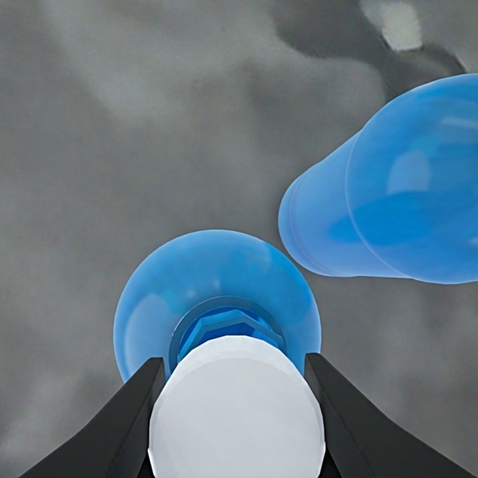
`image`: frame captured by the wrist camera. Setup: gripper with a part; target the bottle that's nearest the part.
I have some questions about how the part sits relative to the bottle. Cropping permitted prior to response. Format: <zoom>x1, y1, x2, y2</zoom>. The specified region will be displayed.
<zoom>90, 210, 350, 470</zoom>
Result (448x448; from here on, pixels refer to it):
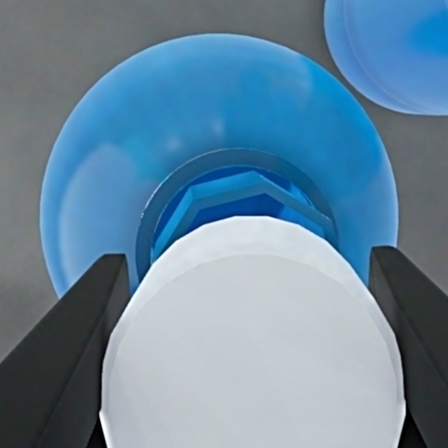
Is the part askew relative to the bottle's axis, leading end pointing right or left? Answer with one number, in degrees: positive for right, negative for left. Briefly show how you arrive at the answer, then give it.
Leading end at [251, 341]
20 mm back along its center line: [252, 388]
If it were straight, that would be at [267, 390]
The difference has a component of 14.4 px left
At about 9.74 px/mm, that's 14.4 / 9.74 = 1.5 mm
Its back end leans asin(1.5 / 20) = 4° that way, so its leading end points right
So: 4
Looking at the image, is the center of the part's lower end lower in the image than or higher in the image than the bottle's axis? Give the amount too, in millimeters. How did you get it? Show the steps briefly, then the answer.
Leading end at [251, 341], bottle at [251, 280]
Gap along the axis ≈ 3.2 mm
Pushed straight on, it lands at [249, 334]
Its miss has a component of 54.3 px down in the image
Scale that way ≈ 7.97 px/mm
Offset = 54.3 / 7.97 = 6.8 mm
So: lower, 6.8 mm
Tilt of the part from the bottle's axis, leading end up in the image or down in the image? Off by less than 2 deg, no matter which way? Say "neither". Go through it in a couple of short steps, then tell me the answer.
Leading end at [251, 341]
20 mm back along its center line: [252, 388]
If it were straight, that would be at [267, 390]
The difference has a component of 1.8 px up in the image
At about 9.99 px/mm, that's 1.8 / 9.99 = 0.2 mm
Its back end leans asin(0.2 / 20) = 1° that way, so its leading end points down in the image
So: neither
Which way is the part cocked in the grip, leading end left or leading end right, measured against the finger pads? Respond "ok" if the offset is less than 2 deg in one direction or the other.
ok
